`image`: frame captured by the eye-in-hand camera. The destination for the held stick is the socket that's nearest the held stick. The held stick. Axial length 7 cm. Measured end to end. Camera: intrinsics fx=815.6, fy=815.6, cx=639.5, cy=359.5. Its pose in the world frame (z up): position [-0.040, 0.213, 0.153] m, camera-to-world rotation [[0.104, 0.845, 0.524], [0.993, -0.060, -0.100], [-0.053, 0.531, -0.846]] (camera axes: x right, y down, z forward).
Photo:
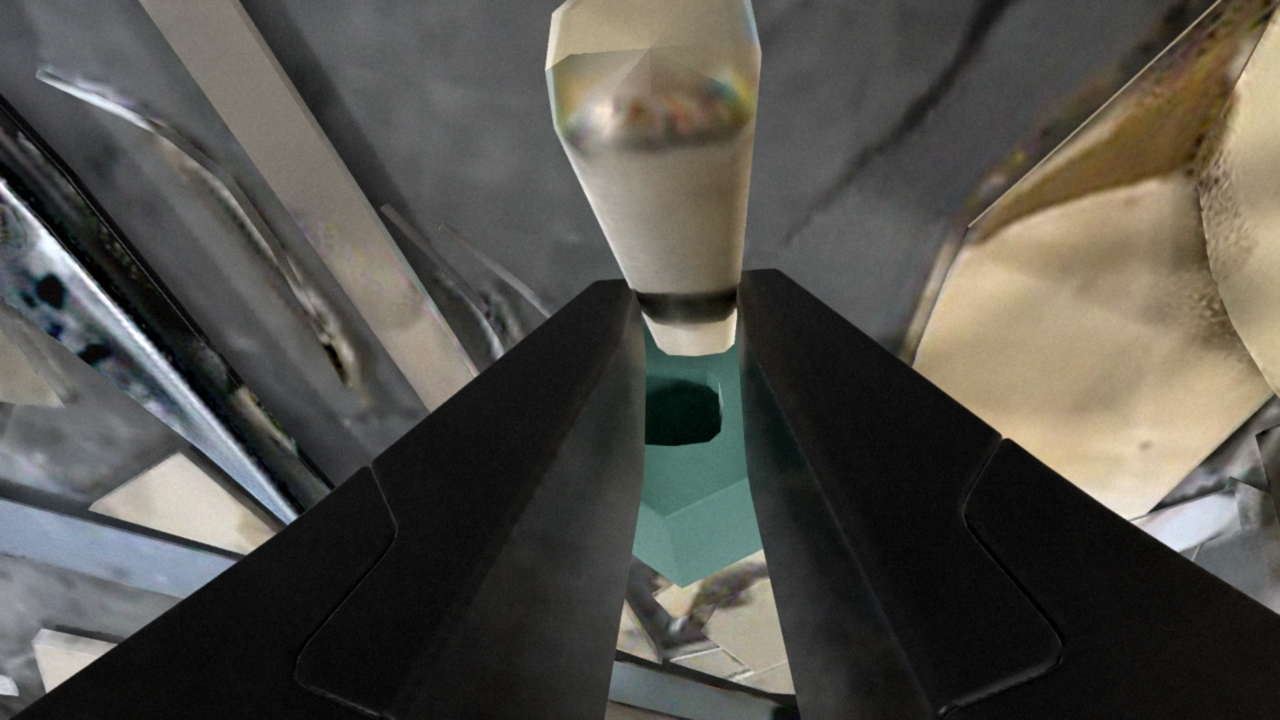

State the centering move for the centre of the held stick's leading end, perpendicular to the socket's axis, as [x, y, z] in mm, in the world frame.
[4.7, -3.4, 8.0]
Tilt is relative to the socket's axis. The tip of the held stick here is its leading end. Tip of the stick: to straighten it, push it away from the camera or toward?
Toward
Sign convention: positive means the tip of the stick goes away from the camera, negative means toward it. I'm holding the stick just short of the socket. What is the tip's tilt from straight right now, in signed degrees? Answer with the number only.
19
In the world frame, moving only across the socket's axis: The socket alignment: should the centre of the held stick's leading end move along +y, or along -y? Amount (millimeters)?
-y, 3 mm
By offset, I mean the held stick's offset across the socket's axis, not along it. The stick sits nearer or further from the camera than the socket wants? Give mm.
Further, 9 mm.
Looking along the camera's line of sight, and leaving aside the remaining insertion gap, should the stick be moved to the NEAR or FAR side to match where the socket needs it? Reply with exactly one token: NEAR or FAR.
NEAR
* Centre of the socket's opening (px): (674, 406)
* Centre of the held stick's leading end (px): (695, 324)
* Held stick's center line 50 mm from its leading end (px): (673, 194)
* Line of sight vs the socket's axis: 24°
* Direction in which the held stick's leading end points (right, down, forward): [0.10, 0.14, 0.98]
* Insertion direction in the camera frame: [0.10, 0.46, 0.88]
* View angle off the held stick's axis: 11°
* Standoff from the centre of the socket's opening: 6 mm
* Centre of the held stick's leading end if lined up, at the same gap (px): (671, 388)
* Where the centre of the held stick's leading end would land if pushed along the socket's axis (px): (696, 344)
